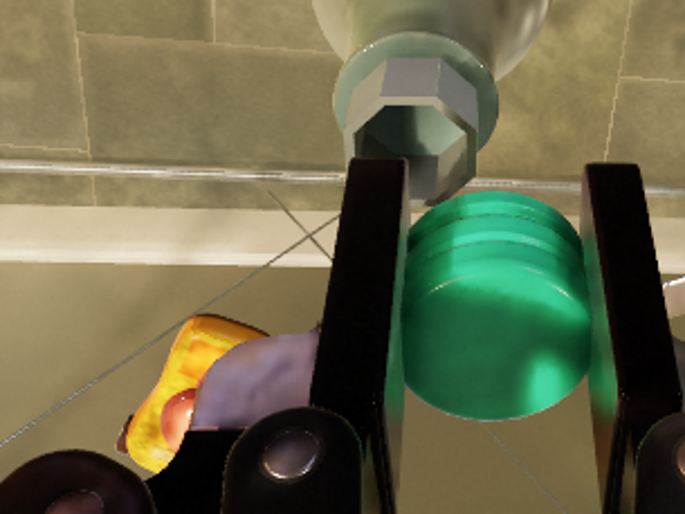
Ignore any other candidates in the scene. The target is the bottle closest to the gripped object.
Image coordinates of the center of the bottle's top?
(410, 154)
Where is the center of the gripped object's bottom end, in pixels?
(491, 267)
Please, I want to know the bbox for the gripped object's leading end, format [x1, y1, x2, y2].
[395, 189, 586, 339]
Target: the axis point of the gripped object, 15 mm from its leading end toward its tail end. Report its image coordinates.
(494, 348)
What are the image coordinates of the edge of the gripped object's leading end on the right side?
(586, 270)
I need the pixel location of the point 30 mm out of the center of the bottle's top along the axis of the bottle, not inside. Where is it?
(392, 291)
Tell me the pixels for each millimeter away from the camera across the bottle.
5.9
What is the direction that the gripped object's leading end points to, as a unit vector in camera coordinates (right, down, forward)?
[-0.05, -0.47, 0.88]
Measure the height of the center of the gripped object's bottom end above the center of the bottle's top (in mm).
17 mm
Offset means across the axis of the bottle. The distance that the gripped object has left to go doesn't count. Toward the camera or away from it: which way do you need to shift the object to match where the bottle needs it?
Toward
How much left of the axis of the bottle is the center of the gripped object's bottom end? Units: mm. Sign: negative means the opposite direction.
-12
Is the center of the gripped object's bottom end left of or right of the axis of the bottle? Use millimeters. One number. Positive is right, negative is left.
12
